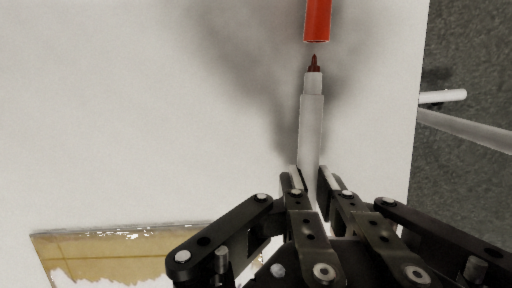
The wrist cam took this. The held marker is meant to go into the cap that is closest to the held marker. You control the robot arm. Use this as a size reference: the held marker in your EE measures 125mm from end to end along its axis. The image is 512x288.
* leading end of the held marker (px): (314, 53)
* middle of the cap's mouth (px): (316, 41)
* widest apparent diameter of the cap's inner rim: 20 px
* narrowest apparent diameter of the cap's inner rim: 2 px
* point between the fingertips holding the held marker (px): (306, 177)
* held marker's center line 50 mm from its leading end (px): (310, 131)
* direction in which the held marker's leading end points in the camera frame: [0.02, -0.99, -0.17]
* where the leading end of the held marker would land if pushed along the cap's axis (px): (315, 41)

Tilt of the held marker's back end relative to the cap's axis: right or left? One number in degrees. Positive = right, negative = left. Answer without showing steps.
+1

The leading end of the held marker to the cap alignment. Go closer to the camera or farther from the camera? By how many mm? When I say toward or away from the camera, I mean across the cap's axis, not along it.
Can't tell exactly from this view: probably between 19.0 mm closer and 7.0 mm farther. I'd look again from closer, or from another side.
